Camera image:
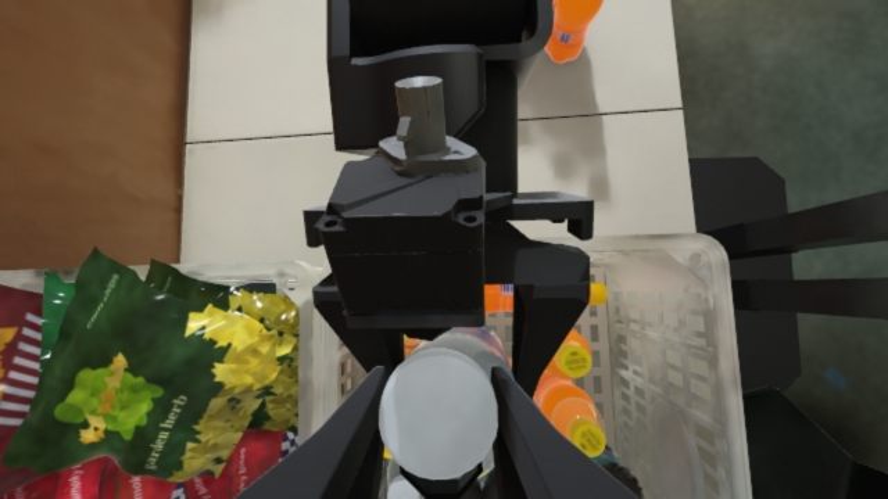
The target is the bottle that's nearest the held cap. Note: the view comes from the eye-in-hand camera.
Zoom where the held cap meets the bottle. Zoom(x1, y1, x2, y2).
zoom(320, 139, 680, 499)
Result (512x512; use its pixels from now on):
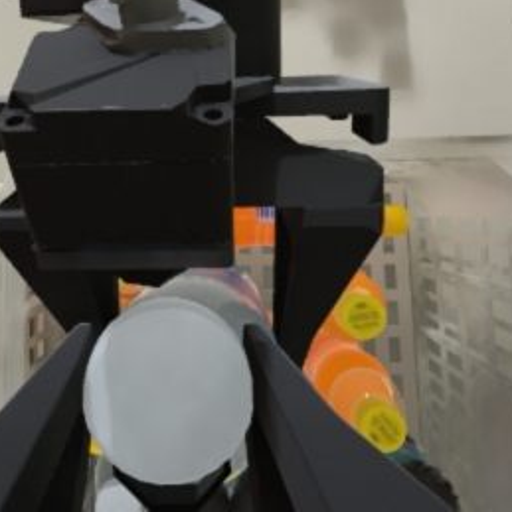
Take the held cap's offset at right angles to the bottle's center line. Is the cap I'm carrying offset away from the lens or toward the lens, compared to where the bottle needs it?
It's offset toward the lens.
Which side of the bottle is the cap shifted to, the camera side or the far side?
The camera side, 15 mm.
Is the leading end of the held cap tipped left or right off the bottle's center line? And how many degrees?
left, 5 degrees
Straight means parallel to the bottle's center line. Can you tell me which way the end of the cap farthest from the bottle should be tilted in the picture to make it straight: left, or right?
Left
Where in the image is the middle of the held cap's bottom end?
(168, 375)
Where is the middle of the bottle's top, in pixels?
(169, 448)
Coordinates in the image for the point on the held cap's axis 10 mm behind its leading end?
(168, 393)
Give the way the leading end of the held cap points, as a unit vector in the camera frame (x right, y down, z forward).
[-0.01, 0.09, 1.00]
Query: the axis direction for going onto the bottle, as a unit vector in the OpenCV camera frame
[0.09, 0.10, 0.99]
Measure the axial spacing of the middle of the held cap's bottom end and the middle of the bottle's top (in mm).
4 mm
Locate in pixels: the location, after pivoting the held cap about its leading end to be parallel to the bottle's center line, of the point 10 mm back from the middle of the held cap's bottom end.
(162, 392)
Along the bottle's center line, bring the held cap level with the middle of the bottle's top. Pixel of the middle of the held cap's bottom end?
(170, 369)
